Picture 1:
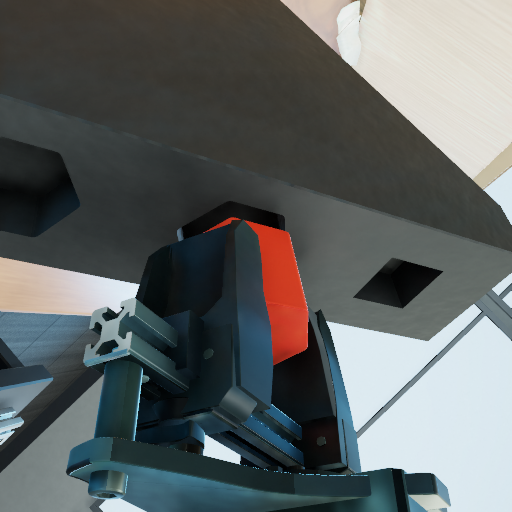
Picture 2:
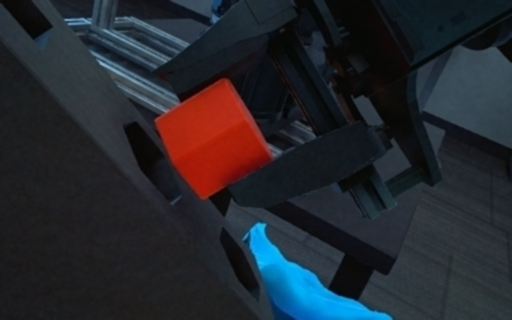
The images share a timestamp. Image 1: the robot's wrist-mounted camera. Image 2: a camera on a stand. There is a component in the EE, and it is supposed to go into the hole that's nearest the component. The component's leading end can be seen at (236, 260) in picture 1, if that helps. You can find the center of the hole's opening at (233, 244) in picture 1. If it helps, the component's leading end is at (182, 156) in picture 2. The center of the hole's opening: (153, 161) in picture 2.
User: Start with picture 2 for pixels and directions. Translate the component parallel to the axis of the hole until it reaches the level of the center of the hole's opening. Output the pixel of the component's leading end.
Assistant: (157, 171)
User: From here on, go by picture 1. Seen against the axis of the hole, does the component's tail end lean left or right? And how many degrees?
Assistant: 0°
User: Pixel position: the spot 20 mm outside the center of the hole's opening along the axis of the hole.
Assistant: (241, 298)
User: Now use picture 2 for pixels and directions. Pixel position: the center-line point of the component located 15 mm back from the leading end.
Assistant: (220, 134)
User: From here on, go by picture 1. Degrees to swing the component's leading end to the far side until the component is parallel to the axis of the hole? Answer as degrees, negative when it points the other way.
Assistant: -1
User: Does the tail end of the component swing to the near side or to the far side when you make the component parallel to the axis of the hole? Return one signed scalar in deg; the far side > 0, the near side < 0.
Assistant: 1
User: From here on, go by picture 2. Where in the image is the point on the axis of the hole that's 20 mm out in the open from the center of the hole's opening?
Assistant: (202, 131)
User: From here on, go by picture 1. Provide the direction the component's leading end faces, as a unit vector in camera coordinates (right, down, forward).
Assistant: [-0.14, -0.75, 0.65]
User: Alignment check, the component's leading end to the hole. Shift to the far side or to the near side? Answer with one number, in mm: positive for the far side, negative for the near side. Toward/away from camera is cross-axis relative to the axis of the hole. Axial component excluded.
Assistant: 4.4
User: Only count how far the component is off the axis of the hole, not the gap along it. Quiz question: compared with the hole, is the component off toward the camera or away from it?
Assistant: Toward it
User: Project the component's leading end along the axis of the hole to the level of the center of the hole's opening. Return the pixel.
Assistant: (232, 234)
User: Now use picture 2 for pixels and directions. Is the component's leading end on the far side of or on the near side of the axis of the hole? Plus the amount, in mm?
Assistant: 2.3 mm to the near side
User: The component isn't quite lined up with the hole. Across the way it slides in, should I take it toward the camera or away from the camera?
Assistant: away
